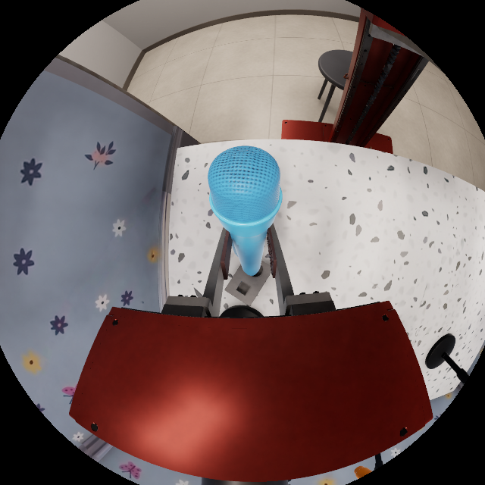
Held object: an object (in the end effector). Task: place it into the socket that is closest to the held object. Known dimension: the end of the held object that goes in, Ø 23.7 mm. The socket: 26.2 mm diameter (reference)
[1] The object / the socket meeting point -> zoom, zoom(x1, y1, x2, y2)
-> zoom(190, 240, 290, 340)
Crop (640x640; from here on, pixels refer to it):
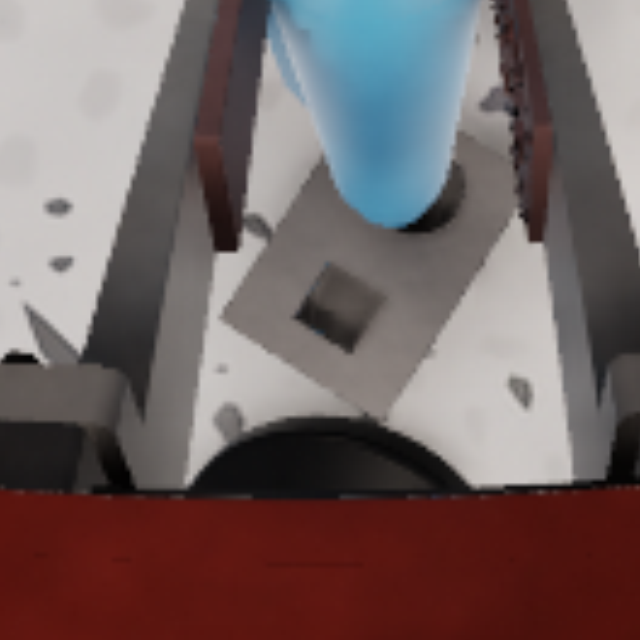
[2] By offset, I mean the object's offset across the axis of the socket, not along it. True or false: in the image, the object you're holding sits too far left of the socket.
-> True
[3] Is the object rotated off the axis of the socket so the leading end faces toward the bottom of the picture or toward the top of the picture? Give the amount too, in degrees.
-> 11° down
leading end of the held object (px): (391, 186)
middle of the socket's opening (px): (416, 185)
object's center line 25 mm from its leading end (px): (389, 160)
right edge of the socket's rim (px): (465, 185)
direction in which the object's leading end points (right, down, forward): [0.07, 0.40, 0.92]
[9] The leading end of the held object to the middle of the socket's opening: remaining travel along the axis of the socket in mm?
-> Unclear when looking along the axis: probably 0 to 30 mm. A side view would settle it.
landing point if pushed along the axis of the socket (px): (392, 187)
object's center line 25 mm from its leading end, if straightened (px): (389, 180)
